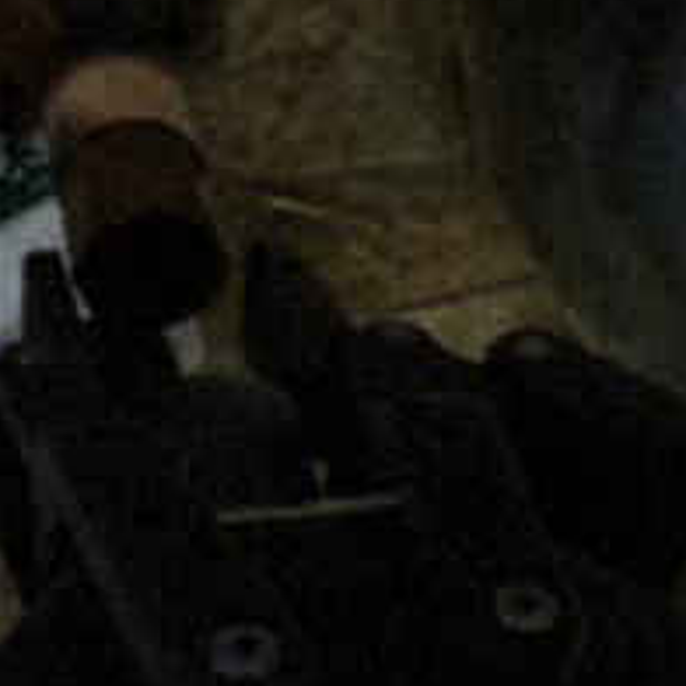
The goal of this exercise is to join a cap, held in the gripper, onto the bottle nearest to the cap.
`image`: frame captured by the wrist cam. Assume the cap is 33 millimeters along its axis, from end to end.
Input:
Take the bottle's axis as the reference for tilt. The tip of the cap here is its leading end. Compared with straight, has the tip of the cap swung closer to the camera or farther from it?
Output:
closer
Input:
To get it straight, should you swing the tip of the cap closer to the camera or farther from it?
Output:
farther
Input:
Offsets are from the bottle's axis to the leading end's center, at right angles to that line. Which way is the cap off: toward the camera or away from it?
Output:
Away from the camera, 10.3 mm.
